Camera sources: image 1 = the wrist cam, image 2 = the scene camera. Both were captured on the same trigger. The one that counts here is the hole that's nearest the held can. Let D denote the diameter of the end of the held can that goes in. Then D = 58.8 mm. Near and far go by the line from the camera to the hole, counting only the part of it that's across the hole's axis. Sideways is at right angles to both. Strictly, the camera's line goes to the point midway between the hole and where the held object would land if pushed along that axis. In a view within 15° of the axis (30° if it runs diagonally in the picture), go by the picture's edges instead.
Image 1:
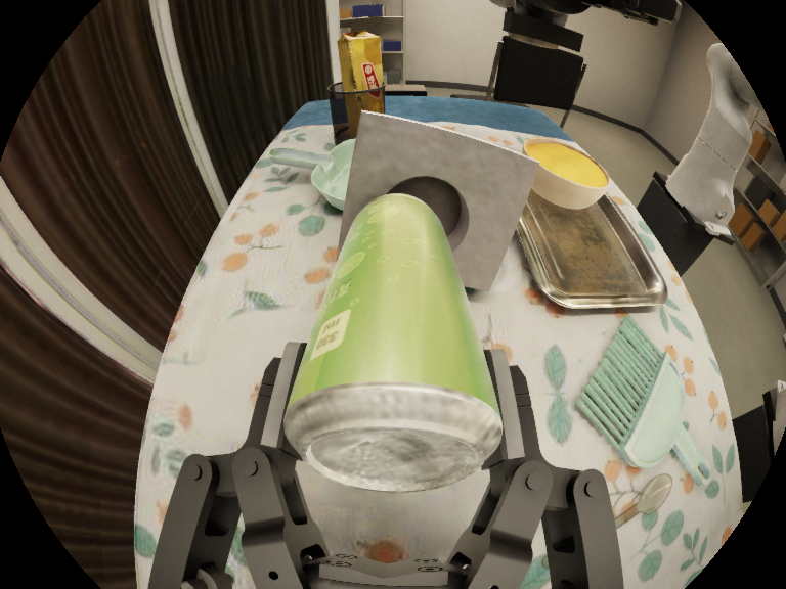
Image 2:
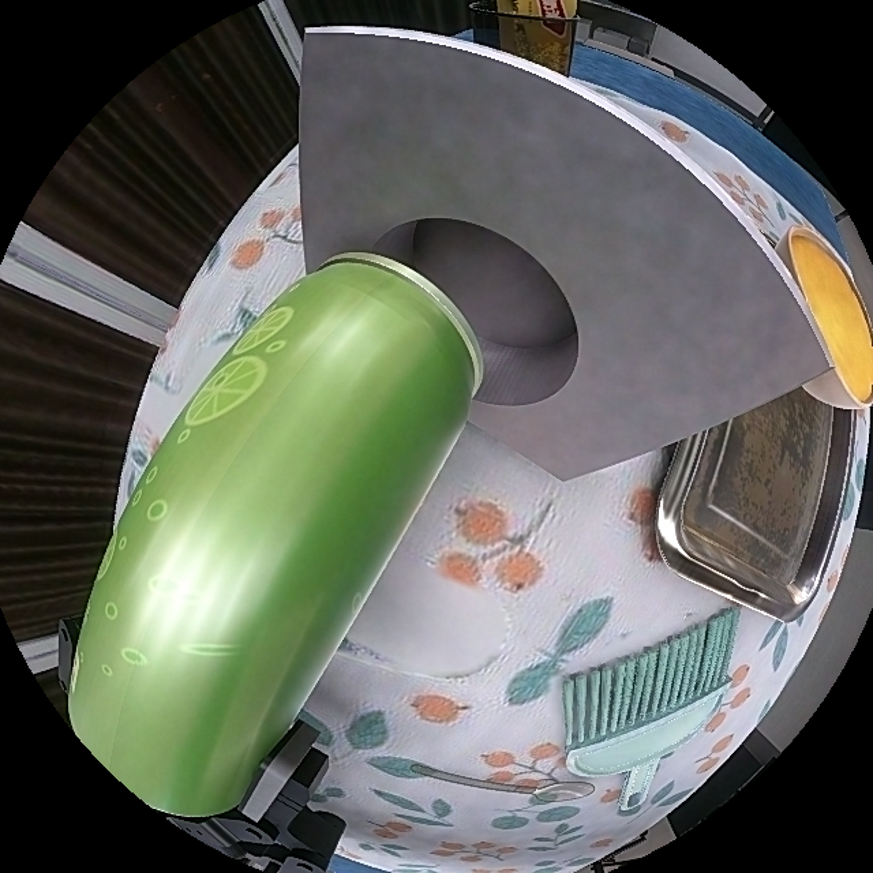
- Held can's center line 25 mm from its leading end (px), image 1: (396, 252)

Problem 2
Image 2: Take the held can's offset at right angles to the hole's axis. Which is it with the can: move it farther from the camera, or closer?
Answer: Move it closer to the camera, 13.7 mm.

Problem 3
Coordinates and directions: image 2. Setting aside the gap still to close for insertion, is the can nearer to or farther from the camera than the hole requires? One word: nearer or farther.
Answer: farther

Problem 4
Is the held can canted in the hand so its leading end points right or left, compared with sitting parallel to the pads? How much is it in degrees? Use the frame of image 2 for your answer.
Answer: Left, 0.9°
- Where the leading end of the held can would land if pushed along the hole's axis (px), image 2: (402, 323)
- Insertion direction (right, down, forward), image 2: [0.47, -0.80, 0.38]

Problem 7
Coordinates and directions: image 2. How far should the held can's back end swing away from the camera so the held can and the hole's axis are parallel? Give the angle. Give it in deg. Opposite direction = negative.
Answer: -1.2

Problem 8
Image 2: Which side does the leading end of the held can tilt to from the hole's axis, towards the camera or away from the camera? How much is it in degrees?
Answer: Towards, 1.2°

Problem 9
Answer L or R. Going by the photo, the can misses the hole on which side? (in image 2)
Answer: L

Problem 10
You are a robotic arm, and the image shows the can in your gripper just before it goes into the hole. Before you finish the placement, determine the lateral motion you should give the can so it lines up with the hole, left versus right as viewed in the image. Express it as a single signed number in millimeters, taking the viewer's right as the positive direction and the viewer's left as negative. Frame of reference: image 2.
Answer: +12.9 mm
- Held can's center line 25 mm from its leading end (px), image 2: (336, 407)
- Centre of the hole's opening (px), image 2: (460, 328)
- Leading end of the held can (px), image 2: (391, 337)
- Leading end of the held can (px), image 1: (397, 235)
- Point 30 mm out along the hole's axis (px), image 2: (397, 419)
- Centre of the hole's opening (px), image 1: (423, 221)
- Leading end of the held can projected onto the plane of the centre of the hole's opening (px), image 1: (397, 231)
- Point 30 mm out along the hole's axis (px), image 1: (428, 238)
